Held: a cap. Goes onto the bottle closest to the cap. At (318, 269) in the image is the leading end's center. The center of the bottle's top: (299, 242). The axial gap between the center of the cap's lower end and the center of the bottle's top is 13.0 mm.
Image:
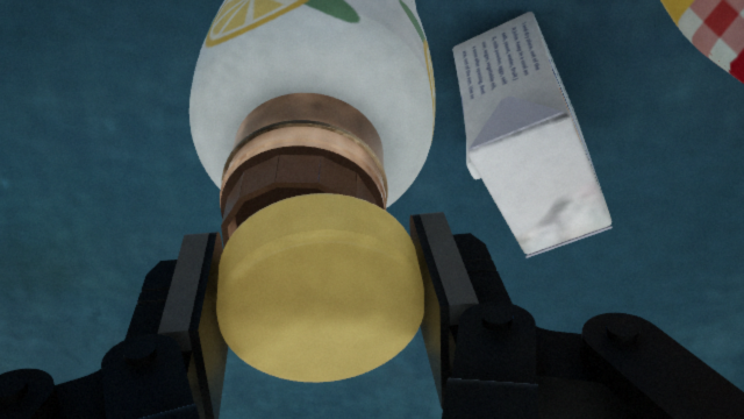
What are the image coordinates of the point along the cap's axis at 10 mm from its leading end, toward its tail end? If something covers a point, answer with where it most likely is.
(321, 303)

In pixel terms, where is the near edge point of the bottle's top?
(304, 181)

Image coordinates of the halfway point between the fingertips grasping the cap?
(320, 275)

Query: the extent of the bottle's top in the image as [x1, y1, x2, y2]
[221, 181, 376, 297]

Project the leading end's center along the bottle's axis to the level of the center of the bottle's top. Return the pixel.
(322, 227)

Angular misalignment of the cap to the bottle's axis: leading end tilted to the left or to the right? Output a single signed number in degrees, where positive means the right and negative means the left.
-6

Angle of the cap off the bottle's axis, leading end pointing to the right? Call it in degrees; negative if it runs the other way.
-6

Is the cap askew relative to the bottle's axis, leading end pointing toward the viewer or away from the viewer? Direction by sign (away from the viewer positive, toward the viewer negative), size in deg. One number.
2

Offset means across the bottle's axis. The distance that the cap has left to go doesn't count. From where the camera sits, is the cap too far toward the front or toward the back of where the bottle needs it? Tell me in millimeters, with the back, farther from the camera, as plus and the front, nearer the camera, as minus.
-5 mm

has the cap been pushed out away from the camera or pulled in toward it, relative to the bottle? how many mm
pulled in toward the camera, 5 mm
